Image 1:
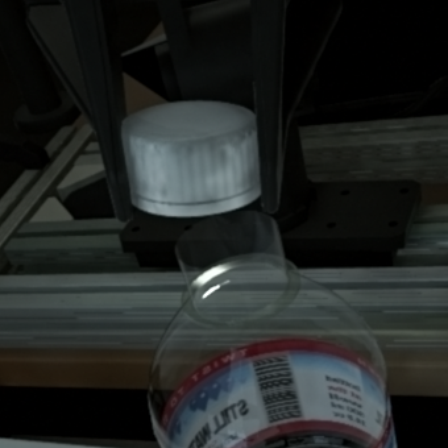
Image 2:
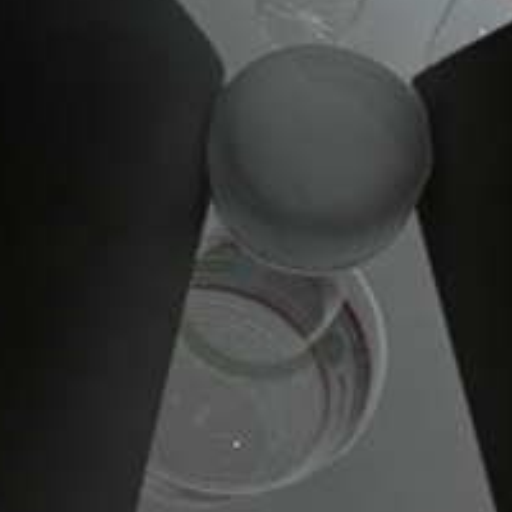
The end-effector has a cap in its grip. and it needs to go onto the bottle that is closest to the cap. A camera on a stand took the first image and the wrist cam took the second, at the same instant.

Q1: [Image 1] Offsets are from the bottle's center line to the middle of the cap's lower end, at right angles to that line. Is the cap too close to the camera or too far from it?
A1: Too close

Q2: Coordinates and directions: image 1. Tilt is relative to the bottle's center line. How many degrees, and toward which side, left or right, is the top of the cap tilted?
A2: 10 degrees, right

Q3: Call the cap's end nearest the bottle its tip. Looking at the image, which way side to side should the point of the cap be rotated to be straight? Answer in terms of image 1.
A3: Right

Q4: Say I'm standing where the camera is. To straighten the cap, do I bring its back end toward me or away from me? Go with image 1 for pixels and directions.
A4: Toward

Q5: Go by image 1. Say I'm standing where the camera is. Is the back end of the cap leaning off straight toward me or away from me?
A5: Away

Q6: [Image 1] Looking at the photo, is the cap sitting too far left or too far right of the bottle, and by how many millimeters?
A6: Too far left, 3.4 mm

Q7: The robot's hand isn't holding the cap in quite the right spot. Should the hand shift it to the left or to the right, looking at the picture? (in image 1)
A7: It should shift it to the right.
